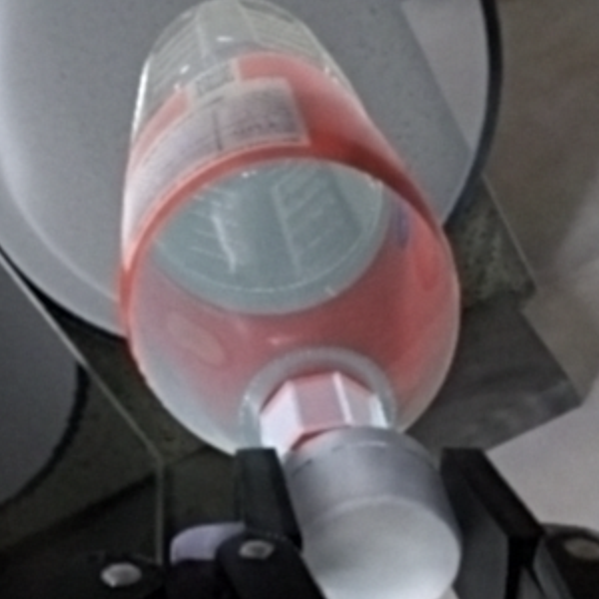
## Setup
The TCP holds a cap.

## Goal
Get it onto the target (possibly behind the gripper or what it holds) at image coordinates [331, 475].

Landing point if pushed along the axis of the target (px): x=351, y=480
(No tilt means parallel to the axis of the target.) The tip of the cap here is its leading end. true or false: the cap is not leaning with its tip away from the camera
true
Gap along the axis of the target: 3.5 mm
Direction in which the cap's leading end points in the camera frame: [-0.02, -0.54, 0.84]
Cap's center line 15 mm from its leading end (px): x=369, y=547
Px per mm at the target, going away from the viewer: 4.2
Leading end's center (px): x=354, y=491
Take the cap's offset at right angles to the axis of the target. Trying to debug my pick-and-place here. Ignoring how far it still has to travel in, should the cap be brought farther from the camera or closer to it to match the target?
Closer
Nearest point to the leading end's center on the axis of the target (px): x=334, y=486
